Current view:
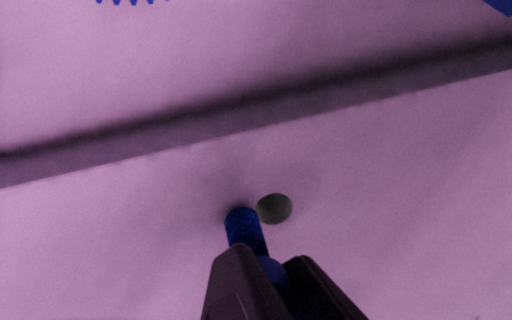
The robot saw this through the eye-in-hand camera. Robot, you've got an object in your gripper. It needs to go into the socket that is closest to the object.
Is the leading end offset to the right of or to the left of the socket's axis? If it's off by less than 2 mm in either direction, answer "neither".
left
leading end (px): (241, 219)
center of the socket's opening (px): (273, 209)
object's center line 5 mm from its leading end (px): (244, 233)
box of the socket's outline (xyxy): [255, 194, 292, 224]
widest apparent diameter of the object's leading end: 35 px
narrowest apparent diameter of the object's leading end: 27 px
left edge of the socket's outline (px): (255, 214)
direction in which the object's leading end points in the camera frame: [-0.16, -0.53, 0.83]
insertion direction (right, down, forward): [-0.17, -0.53, 0.83]
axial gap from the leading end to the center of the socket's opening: 1.0 mm
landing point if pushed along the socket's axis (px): (240, 216)
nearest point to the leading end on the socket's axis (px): (274, 212)
